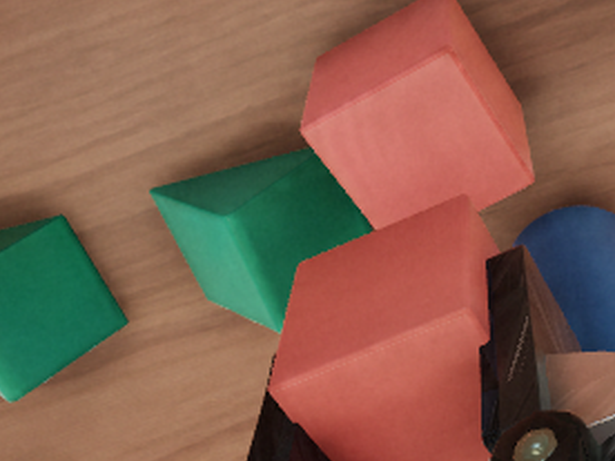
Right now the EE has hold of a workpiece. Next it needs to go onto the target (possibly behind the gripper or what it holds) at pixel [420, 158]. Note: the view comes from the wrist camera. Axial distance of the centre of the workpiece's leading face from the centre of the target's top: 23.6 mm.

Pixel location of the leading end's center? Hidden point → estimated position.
(425, 298)

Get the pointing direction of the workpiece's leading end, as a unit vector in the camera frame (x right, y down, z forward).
[-0.09, -0.54, 0.84]

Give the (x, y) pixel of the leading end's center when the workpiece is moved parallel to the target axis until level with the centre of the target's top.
(424, 217)

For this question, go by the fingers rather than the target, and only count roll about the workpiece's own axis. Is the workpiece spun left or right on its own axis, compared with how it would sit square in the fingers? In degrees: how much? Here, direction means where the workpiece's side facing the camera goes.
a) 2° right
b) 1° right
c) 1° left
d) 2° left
a

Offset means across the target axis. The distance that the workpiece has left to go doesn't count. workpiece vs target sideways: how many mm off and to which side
0.7 mm, right

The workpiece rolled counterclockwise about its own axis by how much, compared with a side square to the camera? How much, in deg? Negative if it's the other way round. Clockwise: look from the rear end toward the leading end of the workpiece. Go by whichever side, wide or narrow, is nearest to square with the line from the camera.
27

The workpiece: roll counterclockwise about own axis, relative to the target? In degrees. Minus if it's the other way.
-5

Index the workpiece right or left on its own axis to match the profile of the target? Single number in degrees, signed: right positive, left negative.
-5

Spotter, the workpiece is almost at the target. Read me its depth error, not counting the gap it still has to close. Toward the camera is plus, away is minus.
-11.9 mm

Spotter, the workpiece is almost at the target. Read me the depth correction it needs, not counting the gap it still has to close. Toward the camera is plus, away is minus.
+11.9 mm
